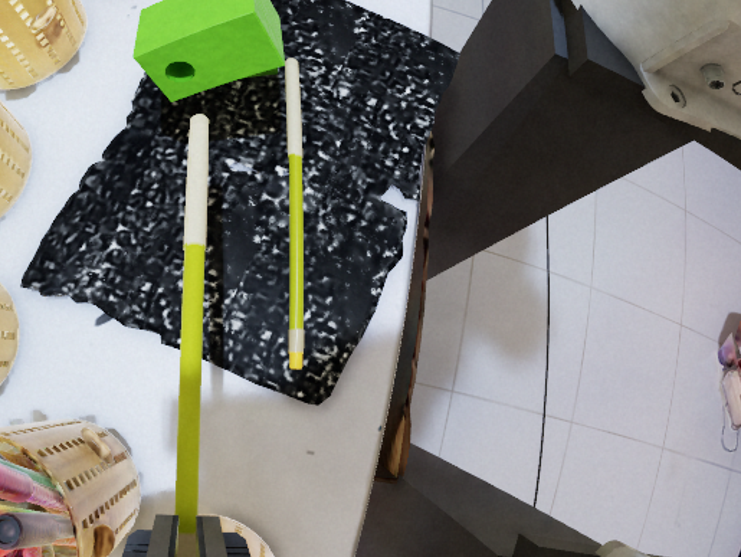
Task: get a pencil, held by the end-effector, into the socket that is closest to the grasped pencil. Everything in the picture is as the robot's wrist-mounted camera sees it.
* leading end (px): (199, 118)
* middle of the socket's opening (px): (179, 72)
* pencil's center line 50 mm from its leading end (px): (195, 217)
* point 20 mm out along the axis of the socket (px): (177, 102)
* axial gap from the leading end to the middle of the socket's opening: 0.0296 m
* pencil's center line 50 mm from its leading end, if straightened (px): (196, 218)
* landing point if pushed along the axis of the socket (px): (201, 72)
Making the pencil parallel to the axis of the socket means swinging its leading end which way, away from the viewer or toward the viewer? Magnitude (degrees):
toward, 0.7°
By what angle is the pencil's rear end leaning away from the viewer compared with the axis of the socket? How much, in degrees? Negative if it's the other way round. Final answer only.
-0.7
